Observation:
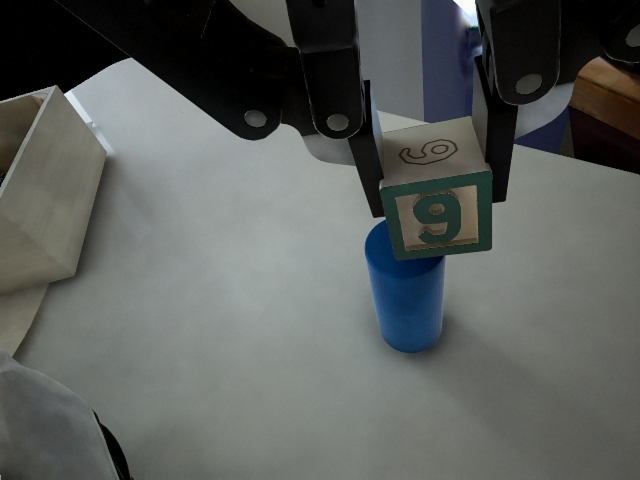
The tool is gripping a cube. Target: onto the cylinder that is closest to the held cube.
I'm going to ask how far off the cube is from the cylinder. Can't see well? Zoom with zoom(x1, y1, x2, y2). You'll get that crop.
zoom(350, 110, 640, 400)
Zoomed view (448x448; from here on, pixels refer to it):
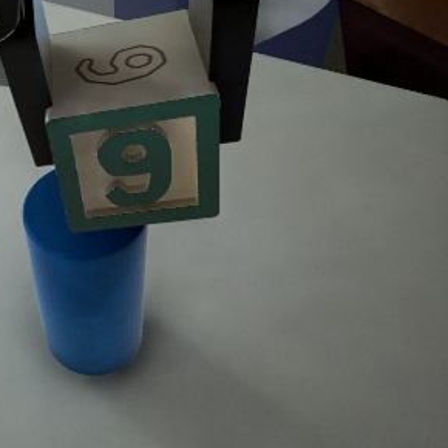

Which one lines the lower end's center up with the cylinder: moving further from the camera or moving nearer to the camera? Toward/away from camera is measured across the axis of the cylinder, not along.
Nearer

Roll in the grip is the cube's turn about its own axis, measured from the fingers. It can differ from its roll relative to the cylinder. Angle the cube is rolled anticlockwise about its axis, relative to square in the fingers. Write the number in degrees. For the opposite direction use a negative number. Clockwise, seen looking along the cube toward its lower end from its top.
0

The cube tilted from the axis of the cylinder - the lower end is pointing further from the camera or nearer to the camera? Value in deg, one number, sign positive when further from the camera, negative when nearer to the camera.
-6

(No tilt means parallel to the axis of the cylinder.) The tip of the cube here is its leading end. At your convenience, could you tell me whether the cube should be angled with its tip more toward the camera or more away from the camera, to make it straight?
Away
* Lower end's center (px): [135, 176]
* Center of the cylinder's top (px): [83, 205]
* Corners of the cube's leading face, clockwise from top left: [66, 143], [194, 124], [219, 217], [69, 233]
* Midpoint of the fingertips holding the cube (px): [127, 119]
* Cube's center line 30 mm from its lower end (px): [122, 61]
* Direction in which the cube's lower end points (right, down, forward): [0.27, 0.71, 0.66]
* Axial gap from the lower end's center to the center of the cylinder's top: 6 mm
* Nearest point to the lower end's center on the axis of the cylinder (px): [82, 188]
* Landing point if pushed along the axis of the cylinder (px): [134, 193]
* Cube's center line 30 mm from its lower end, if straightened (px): [138, 70]
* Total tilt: 8°
